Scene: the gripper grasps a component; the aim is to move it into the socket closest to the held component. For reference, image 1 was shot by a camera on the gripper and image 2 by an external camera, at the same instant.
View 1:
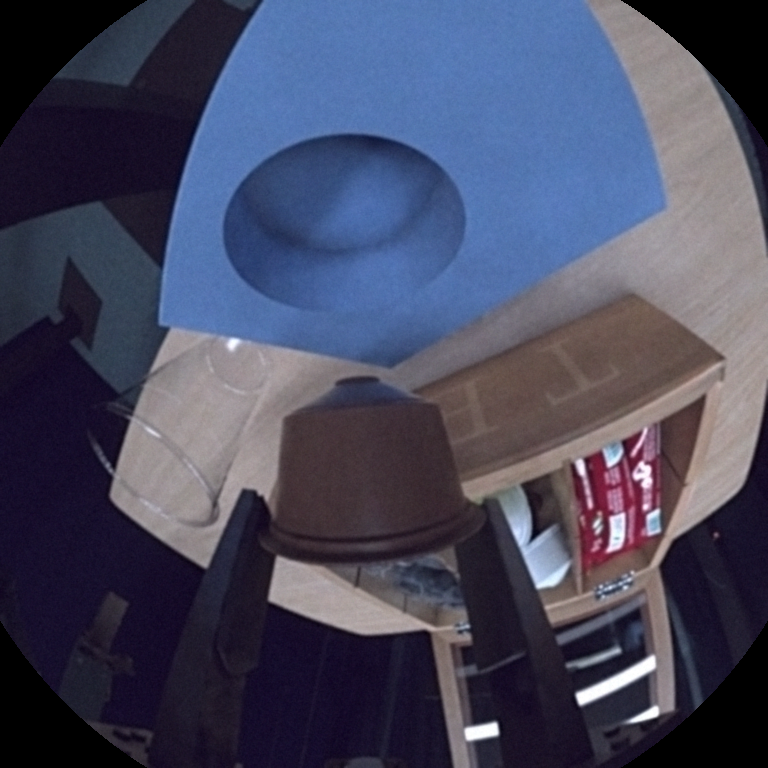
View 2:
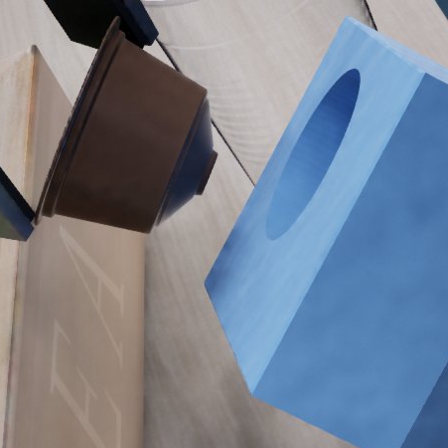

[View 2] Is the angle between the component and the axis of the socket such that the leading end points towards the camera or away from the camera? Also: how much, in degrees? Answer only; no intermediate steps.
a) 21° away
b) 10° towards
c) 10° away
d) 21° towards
b

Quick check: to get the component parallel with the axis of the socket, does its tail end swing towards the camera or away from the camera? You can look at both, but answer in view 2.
towards

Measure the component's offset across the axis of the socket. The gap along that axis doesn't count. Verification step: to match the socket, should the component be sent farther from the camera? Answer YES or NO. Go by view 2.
NO

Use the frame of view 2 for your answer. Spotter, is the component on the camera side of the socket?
No
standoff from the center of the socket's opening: 15 mm
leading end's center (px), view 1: (357, 380)
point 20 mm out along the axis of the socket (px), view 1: (353, 338)
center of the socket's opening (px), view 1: (345, 245)
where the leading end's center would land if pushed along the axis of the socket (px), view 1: (352, 329)
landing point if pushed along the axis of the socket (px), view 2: (262, 201)
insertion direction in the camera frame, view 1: [-0.12, -0.93, 0.35]
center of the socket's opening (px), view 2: (312, 154)
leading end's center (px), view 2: (210, 174)
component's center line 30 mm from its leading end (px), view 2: (95, 128)

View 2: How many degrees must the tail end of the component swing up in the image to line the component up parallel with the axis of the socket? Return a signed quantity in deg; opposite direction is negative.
+5

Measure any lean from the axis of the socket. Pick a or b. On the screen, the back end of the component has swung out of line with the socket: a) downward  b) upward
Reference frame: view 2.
a
